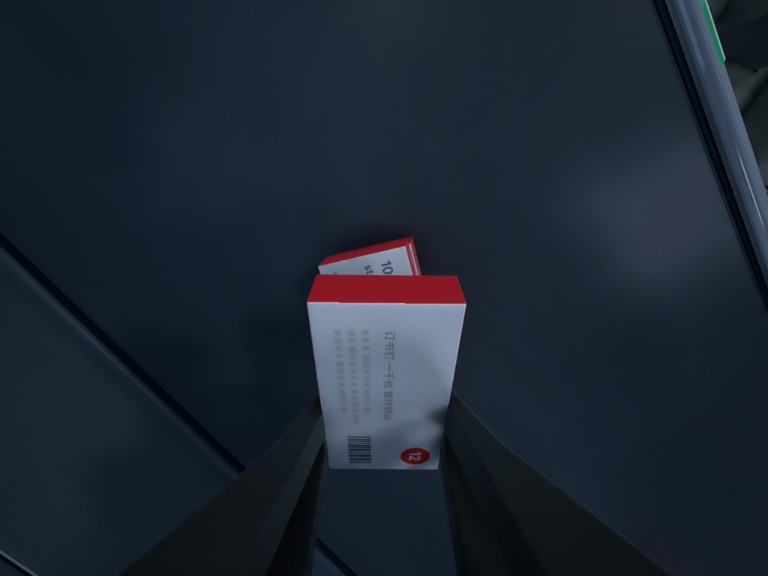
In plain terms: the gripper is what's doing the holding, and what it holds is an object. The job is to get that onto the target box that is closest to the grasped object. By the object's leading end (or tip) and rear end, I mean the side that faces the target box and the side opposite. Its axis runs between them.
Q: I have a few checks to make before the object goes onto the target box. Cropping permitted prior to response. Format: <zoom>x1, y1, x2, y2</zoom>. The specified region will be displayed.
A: <zoom>190, 110, 610, 530</zoom>
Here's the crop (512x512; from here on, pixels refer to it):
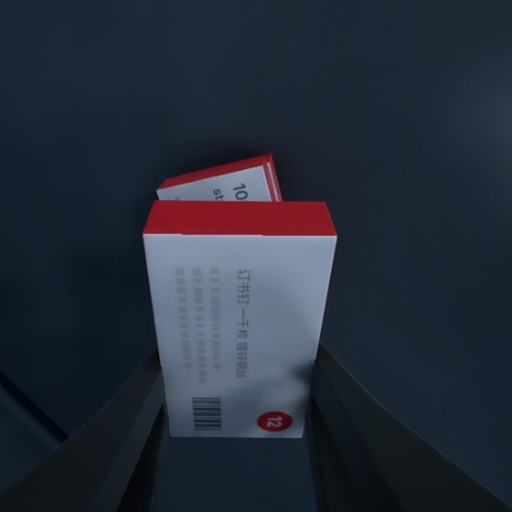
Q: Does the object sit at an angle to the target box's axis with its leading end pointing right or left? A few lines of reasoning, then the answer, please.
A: Leading end at (237, 314)
10 mm back along its center line: (237, 346)
If it were straight, that would be at (232, 340)
The difference has a component of 6.2 px right
At about 4.3 px/mm, that's 6.2 / 4.3 = 1.4 mm
Its rear end leans asin(1.4 / 10) = 8° that way, so its leading end points left
So: Left
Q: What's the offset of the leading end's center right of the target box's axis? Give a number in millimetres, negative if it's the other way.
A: 3.5
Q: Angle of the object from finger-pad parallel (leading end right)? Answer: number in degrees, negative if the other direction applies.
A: 0
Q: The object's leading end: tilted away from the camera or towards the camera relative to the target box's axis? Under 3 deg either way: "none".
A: Towards
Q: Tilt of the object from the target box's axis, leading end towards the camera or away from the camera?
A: Towards
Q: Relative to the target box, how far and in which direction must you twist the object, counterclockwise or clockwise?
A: Twist it 17° counterclockwise.
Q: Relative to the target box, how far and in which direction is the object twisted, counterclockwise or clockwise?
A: It's twisted 17° clockwise.
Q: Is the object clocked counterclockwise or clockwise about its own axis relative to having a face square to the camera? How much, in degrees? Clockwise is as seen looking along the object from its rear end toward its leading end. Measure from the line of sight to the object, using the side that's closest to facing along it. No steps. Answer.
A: Clockwise, 1 deg
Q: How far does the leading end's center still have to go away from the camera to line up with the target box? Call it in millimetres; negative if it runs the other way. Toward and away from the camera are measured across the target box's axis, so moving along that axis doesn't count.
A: 8.2
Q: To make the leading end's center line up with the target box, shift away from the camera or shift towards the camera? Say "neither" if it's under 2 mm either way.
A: Away
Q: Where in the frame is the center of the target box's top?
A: (235, 269)
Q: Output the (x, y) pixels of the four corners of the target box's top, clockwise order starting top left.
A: (154, 189), (263, 163), (308, 341), (212, 355)
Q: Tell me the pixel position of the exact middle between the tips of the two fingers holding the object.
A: (237, 357)
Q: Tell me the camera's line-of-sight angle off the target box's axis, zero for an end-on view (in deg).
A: 30 deg
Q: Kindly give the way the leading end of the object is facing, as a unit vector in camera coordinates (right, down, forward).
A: [0.00, -0.53, 0.85]
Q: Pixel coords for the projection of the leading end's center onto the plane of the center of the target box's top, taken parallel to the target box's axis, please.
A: (250, 251)
